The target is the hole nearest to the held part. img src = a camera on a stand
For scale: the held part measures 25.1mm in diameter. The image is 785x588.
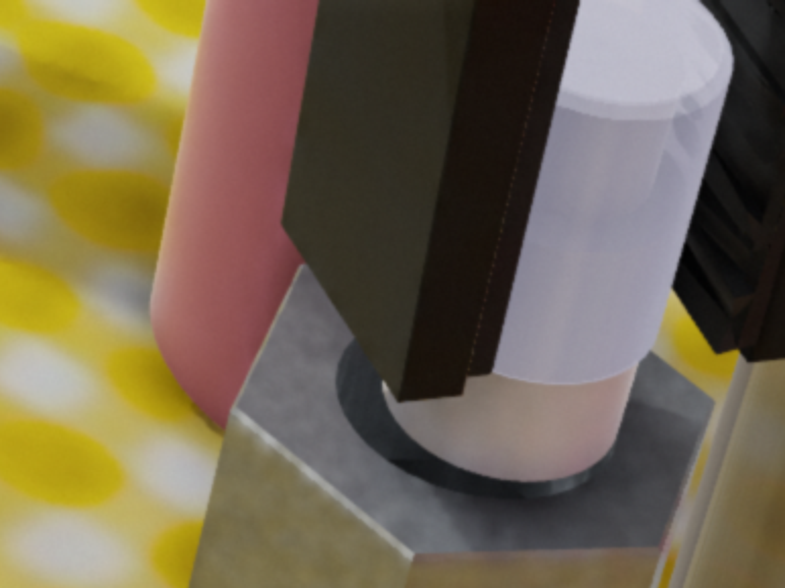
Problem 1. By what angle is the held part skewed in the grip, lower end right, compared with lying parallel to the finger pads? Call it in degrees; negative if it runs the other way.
1
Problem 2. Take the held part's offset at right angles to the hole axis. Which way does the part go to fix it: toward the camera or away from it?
Away from the camera, 2.5 mm.
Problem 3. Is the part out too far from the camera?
No
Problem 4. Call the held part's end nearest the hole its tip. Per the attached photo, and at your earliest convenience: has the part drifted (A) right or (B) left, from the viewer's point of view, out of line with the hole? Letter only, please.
A
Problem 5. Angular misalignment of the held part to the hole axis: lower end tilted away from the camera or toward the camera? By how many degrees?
away, 1°
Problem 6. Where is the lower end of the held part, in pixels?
(501, 400)
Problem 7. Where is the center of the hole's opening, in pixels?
(477, 402)
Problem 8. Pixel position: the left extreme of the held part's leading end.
(384, 368)
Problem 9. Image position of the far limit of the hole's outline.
(501, 317)
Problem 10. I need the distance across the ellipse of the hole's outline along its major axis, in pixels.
290 px
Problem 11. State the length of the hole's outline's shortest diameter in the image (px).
180 px
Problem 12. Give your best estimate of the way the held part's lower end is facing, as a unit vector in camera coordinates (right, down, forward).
[-0.20, 0.73, 0.66]
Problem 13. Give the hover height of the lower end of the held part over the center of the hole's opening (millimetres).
3.0 mm
